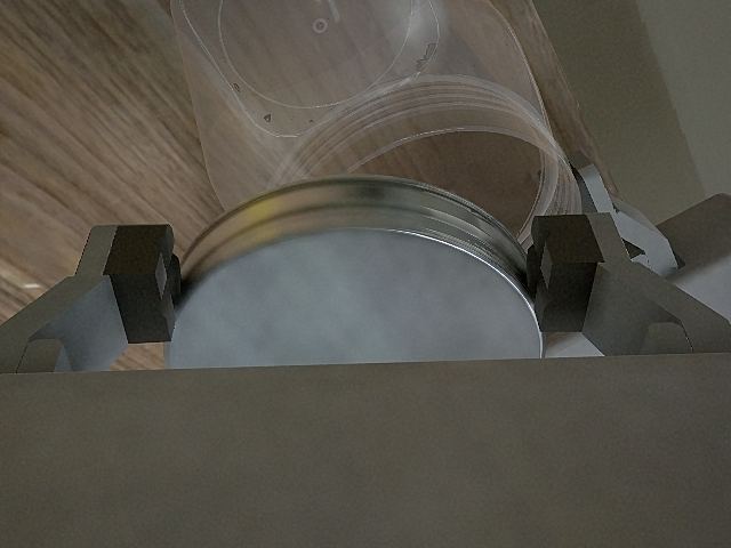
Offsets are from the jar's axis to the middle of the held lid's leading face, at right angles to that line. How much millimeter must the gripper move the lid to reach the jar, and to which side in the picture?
23 mm to the right

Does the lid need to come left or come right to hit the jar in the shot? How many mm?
Right, 23 mm

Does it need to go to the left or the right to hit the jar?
right

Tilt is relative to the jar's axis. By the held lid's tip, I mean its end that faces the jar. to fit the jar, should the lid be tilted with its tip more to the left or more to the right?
left

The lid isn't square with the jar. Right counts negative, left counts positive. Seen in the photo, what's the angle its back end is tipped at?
13°
